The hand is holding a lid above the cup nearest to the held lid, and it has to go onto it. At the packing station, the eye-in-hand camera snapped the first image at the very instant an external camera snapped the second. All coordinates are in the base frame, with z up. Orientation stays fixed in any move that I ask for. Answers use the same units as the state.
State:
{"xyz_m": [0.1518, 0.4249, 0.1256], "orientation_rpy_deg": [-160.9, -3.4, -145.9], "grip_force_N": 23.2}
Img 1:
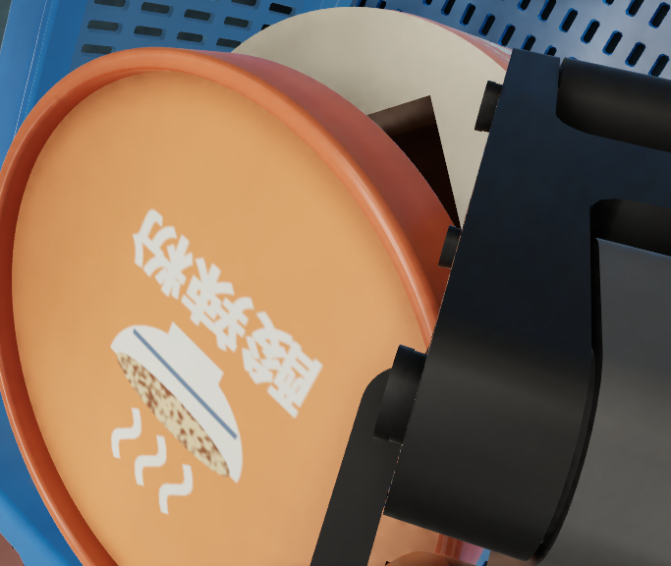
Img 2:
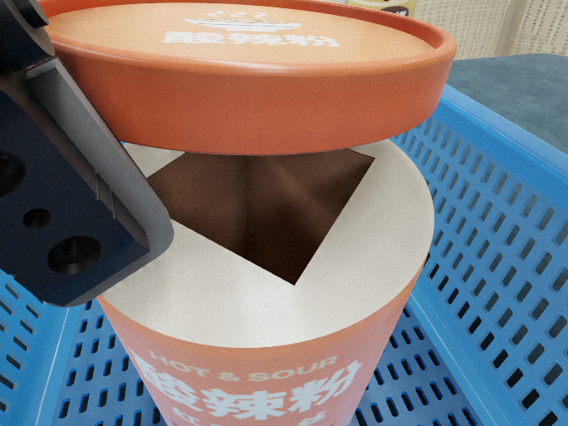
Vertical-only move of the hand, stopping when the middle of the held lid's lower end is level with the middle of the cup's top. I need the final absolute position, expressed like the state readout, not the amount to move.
[0.1518, 0.4249, 0.0913]
